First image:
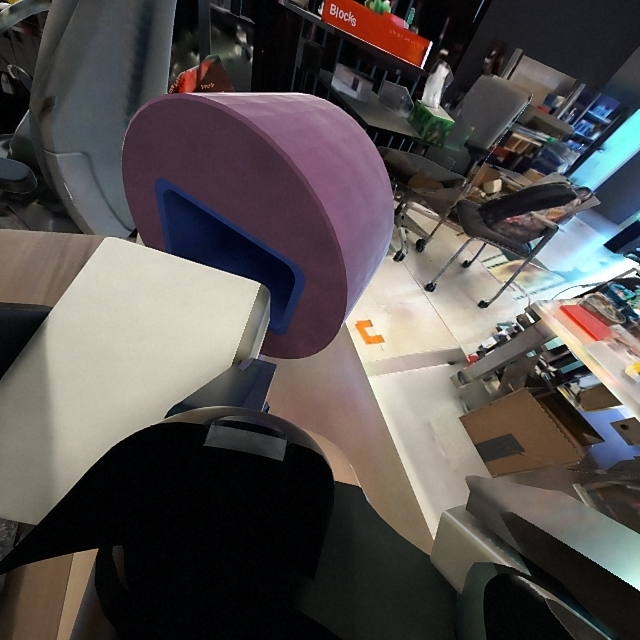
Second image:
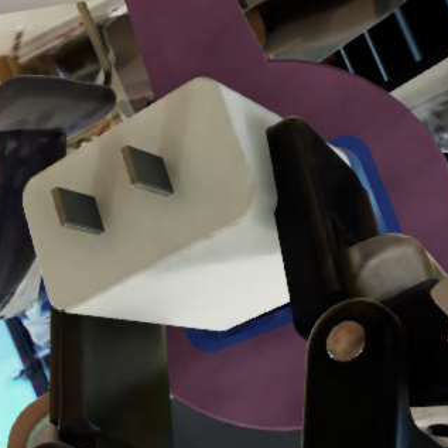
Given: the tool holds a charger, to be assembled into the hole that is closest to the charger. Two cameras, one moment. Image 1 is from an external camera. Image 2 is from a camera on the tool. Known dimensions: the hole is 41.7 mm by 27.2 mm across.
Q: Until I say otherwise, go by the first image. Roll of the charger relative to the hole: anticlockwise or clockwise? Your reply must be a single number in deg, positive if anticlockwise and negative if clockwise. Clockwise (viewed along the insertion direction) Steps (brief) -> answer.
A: Across its leading end, its midline runs from (125, 263) to (271, 304)
Matched to the hole, that would run from (124, 262) to (271, 305)
So it's rolled about 1° anticlockwise
So: +1

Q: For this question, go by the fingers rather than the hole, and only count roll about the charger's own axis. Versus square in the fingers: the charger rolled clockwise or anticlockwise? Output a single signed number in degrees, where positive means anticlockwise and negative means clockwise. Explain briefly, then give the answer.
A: Across its leading end, its midline runs from (125, 263) to (271, 304)
Square in the fingers, that would run from (125, 263) to (271, 304)
So it's rolled about 0°
So: 0

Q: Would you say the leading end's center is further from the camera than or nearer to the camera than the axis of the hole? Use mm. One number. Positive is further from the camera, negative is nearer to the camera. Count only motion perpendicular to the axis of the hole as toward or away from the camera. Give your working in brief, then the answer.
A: Leading end at (200, 284), hole at (226, 267)
Gap along the axis ≈ 9.4 mm
Pushed straight in, it lands at (225, 267)
Its miss has a component of 0.8 px further from the camera
Scale that way ≈ 2.04 px/mm
Offset = 0.8 / 2.04 = 0.4 mm
So: +0.4

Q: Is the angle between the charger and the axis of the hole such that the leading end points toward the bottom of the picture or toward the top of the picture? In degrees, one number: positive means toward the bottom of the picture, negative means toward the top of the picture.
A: -26
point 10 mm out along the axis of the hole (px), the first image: (199, 285)
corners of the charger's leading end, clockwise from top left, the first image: (96, 230), (272, 282), (270, 320), (146, 286)
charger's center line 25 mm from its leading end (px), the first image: (153, 379)
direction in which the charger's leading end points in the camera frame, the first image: [0.21, -0.89, 0.41]
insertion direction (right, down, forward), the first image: [0.45, -0.60, 0.66]
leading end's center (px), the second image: (276, 243)
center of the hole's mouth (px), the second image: (277, 245)
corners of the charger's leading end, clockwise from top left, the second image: (177, 229), (342, 141), (388, 257), (213, 339)
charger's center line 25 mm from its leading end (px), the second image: (210, 222)
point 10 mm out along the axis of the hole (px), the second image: (276, 245)
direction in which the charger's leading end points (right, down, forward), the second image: [0.50, 0.12, 0.86]
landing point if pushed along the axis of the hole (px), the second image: (278, 243)

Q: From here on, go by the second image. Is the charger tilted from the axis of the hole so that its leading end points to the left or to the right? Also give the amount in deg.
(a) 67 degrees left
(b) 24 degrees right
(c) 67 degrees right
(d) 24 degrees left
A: b

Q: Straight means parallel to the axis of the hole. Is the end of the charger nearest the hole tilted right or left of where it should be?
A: right

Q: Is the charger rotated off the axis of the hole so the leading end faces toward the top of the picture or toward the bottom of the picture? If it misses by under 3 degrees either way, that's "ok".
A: down
